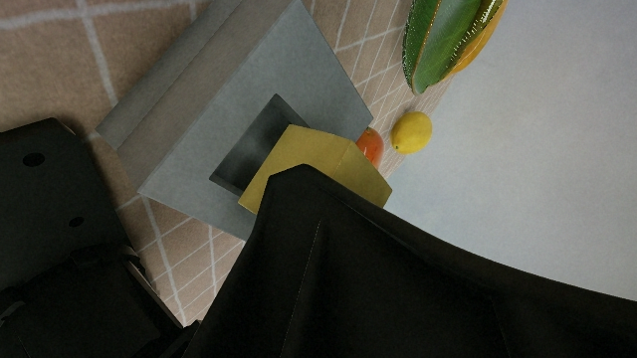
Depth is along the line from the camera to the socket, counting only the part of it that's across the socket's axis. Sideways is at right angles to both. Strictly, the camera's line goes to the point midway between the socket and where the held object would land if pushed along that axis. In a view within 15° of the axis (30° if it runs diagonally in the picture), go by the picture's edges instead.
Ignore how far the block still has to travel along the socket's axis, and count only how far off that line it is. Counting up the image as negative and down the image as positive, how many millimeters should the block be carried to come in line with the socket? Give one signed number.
-3.6 mm

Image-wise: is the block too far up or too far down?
Too far down

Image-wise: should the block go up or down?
Up

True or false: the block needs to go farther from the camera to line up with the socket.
False

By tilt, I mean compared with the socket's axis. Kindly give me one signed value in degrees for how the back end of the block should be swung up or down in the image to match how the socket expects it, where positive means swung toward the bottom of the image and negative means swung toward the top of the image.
+8°
